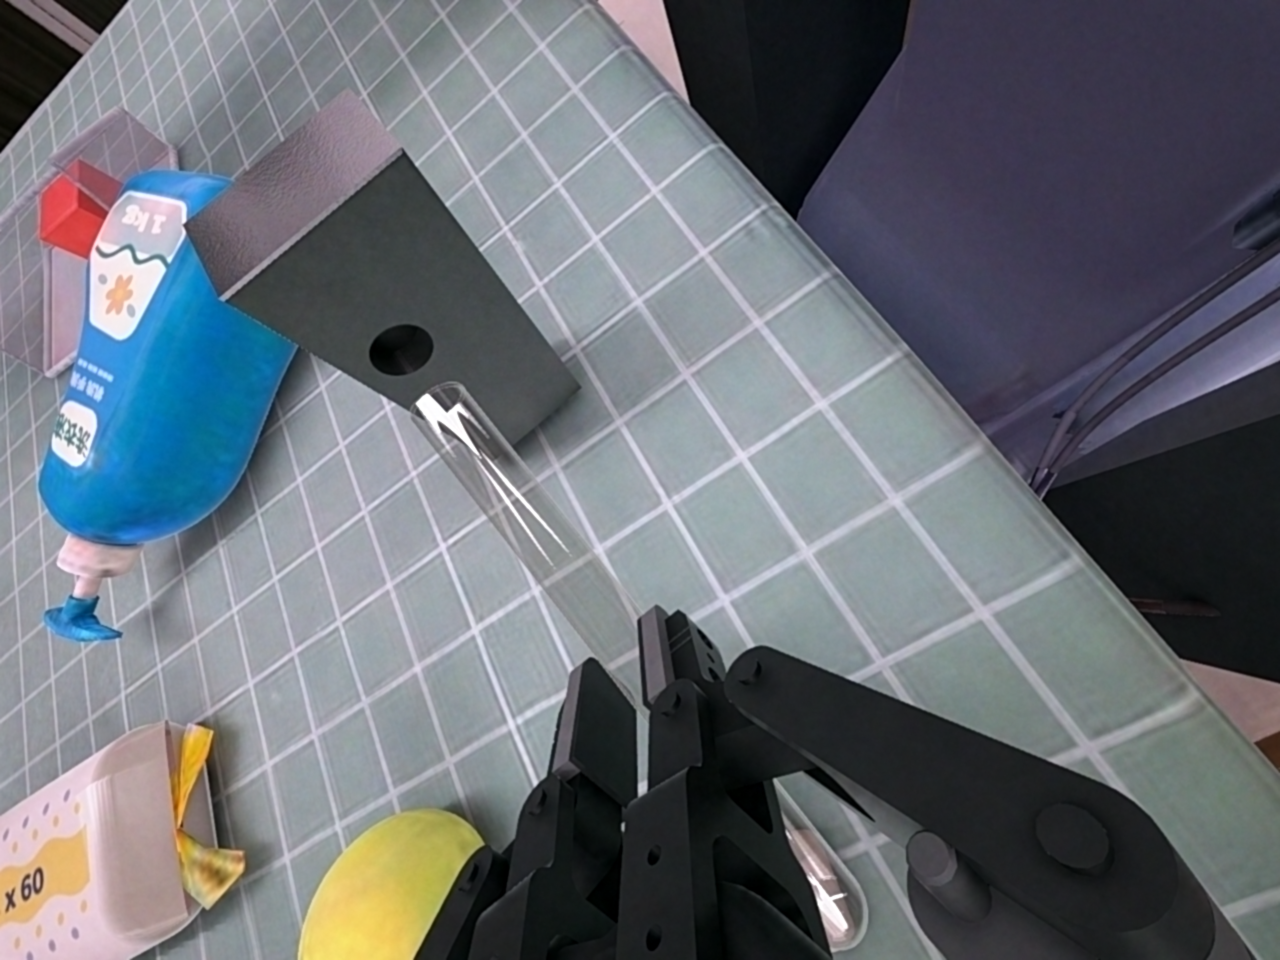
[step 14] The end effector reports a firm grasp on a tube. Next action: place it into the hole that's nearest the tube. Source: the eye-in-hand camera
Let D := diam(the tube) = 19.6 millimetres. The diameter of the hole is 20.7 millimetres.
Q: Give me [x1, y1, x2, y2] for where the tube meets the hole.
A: [280, 270, 610, 600]
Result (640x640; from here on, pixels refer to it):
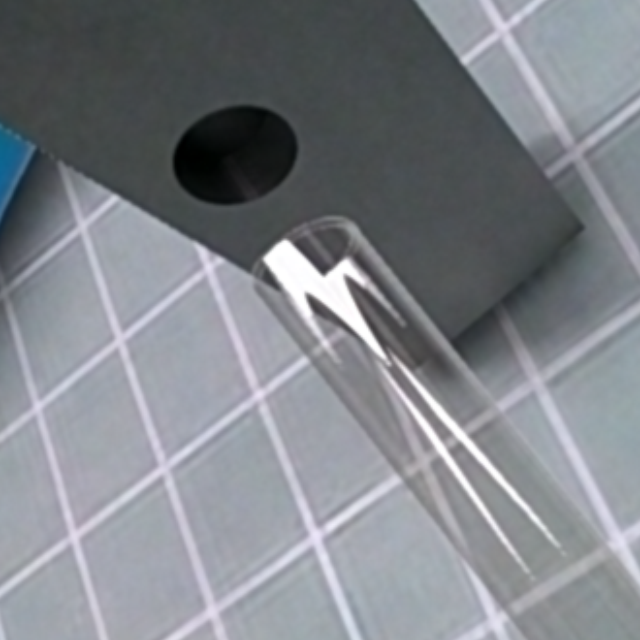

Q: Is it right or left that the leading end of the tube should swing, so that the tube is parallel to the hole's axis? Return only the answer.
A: right

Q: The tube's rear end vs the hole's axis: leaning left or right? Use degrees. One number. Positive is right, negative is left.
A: 4

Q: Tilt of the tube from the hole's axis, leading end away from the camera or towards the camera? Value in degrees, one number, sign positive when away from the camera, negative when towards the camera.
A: -14

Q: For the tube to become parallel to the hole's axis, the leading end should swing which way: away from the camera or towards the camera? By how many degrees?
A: 14 degrees away

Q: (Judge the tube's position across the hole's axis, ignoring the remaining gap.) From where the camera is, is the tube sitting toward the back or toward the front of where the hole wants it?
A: back

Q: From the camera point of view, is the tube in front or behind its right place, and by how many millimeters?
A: Behind, 3.5 mm
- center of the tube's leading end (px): (304, 256)
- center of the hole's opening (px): (237, 157)
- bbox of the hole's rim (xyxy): [172, 105, 298, 205]
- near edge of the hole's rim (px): (208, 113)
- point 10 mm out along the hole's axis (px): (263, 194)
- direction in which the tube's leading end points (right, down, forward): [-0.63, -0.77, 0.10]
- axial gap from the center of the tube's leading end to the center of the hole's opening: 22.5 mm
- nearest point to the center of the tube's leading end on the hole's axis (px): (296, 243)
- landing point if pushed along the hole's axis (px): (246, 171)
